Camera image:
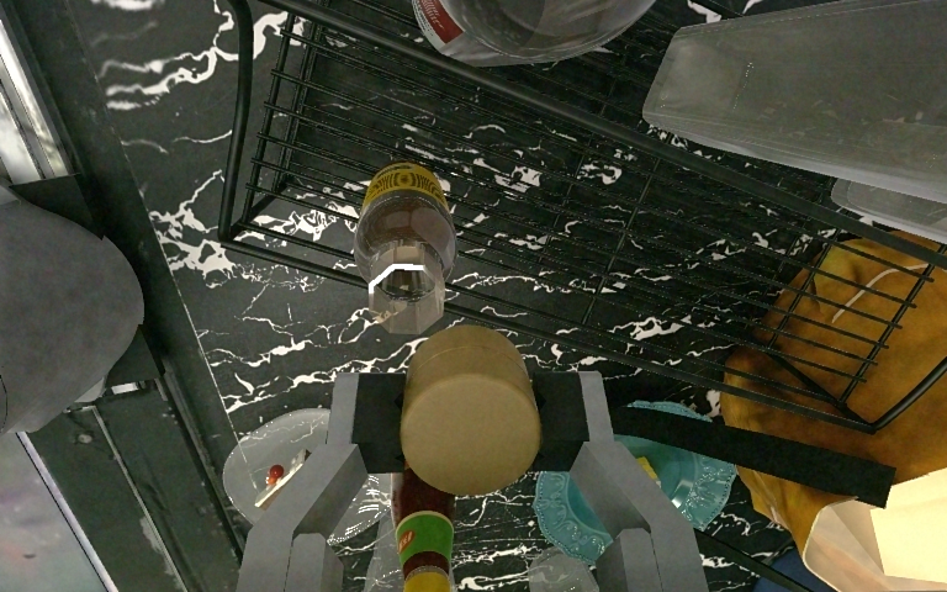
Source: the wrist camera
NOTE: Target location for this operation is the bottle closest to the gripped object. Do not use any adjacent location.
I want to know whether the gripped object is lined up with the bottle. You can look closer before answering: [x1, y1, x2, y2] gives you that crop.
[300, 190, 590, 480]
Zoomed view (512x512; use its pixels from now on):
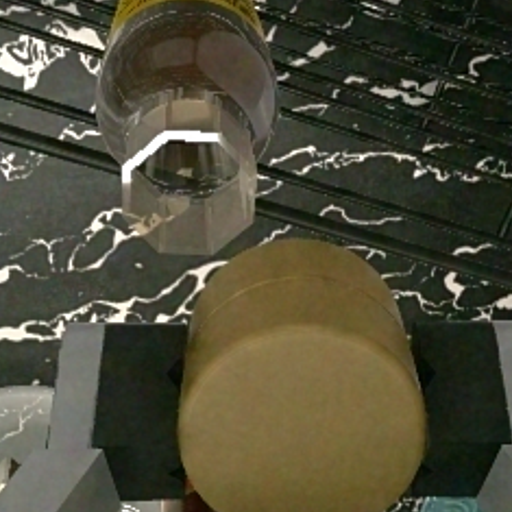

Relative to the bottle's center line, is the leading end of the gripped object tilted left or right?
right

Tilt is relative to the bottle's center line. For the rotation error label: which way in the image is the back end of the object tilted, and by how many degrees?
Left, 4°

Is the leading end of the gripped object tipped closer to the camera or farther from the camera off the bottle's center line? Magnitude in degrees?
farther, 4°

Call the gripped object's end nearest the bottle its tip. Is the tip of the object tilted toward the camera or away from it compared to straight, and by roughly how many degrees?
Away from the camera, 4°

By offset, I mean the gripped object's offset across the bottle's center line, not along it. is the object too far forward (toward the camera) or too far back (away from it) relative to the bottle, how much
too far back, 8.0 mm

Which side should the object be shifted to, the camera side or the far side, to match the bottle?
The camera side, 8.0 mm.

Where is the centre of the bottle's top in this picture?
(189, 194)

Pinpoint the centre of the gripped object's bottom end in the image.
(295, 334)

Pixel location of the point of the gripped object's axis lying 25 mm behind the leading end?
(303, 434)

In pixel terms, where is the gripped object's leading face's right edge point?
(400, 324)

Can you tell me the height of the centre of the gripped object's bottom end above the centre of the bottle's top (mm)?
36.5 mm

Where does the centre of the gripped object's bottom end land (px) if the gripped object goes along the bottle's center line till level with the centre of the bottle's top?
(273, 228)

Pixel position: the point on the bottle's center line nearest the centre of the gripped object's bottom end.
(190, 296)

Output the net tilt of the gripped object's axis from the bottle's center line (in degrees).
5°
